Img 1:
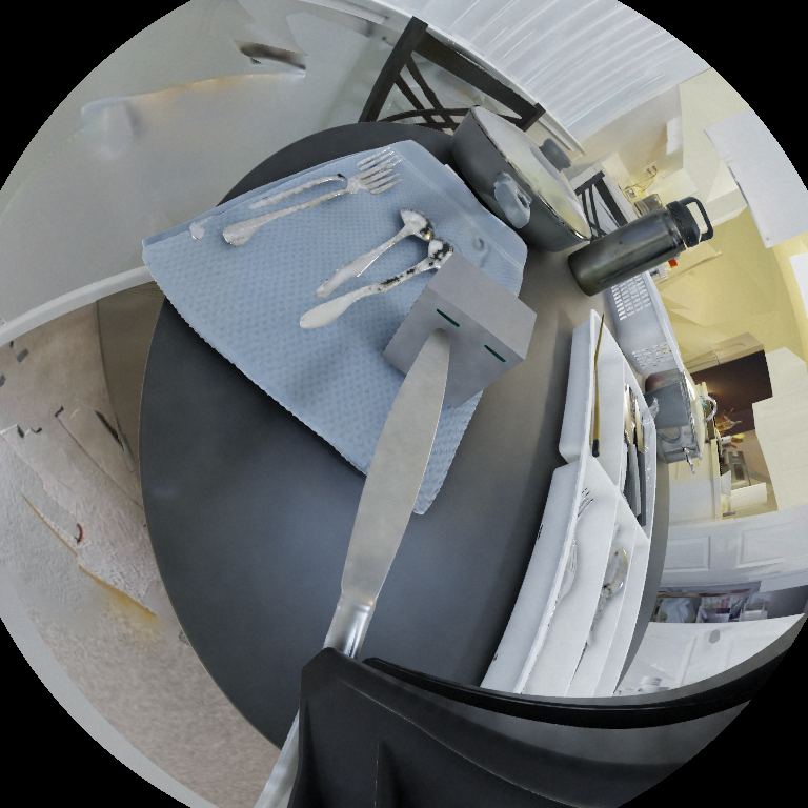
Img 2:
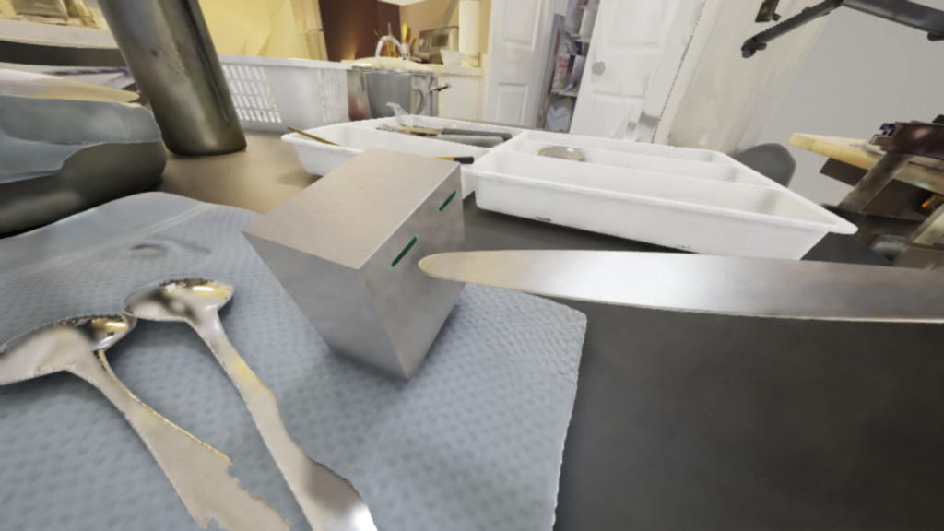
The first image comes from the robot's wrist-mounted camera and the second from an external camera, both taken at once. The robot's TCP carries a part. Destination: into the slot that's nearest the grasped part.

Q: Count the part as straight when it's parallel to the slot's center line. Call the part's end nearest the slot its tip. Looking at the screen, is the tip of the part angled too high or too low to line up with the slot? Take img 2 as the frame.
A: Too low
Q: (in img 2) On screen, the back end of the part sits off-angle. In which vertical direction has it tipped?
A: Up
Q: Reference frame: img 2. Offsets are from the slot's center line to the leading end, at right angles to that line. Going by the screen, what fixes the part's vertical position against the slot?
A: Bring it higher
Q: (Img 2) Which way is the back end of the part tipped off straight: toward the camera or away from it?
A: The back end is tipped toward the camera.
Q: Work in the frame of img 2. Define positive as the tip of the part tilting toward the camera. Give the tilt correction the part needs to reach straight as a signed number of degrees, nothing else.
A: 3
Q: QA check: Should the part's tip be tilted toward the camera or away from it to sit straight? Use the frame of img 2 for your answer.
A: The tip should be tilted 3° toward the camera.
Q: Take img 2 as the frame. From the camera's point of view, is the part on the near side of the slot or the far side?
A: The far side.
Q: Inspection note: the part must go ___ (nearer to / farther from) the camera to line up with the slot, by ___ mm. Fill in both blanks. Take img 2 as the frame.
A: Nearer to, 5.0 mm
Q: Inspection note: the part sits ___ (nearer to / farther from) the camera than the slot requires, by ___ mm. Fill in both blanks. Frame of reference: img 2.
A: Farther from, 5.0 mm
